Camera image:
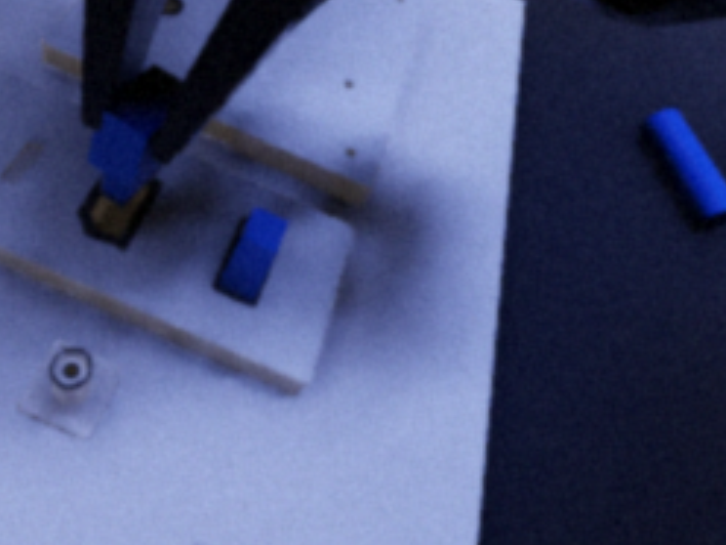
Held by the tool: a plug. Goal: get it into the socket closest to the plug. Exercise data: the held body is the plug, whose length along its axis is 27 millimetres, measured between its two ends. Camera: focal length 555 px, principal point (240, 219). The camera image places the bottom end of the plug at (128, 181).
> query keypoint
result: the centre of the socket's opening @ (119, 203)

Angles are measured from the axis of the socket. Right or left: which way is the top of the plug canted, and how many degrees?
Right, 6 degrees

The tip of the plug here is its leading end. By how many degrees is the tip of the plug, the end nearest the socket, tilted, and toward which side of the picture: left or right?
6° to the left

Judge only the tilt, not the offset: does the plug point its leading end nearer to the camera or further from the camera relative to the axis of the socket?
Nearer

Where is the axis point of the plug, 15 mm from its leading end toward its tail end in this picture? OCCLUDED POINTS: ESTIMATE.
(140, 137)

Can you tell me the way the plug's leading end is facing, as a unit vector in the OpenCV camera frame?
[-0.33, 0.60, 0.73]

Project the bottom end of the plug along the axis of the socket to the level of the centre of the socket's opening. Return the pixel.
(125, 203)

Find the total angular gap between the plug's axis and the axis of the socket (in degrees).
10
